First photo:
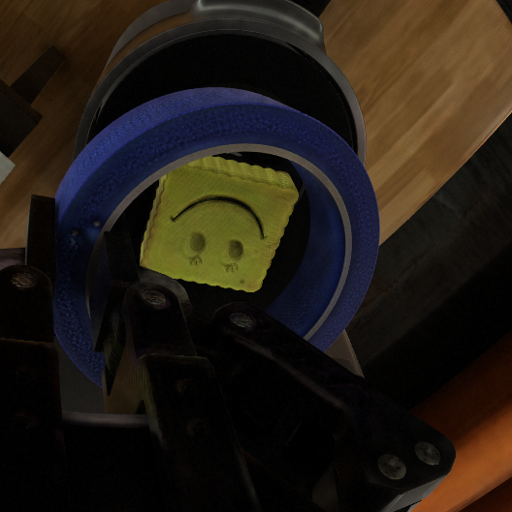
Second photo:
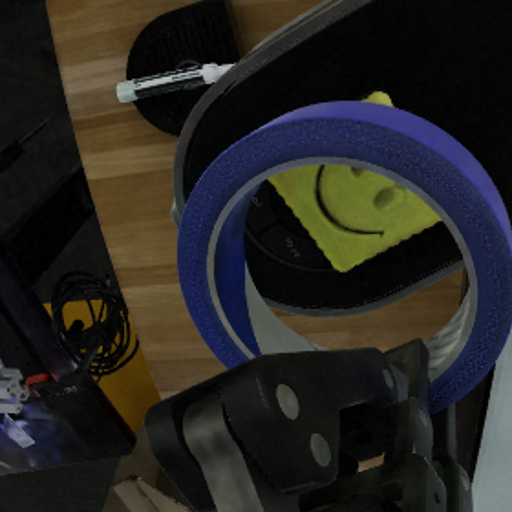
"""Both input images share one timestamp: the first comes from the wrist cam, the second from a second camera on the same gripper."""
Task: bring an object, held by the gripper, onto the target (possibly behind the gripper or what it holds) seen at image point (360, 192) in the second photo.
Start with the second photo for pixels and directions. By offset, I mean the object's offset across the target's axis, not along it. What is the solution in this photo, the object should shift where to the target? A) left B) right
B
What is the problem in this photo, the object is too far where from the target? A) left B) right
A
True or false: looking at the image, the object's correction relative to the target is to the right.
True
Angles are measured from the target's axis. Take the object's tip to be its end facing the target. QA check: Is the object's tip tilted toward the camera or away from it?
The tip is tilted 4° away from the camera.
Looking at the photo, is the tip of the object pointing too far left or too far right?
It's pointing too far right.
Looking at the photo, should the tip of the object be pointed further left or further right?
It should be pointed further left.
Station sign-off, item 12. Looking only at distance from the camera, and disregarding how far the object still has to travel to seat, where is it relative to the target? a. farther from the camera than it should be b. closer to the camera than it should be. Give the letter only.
a
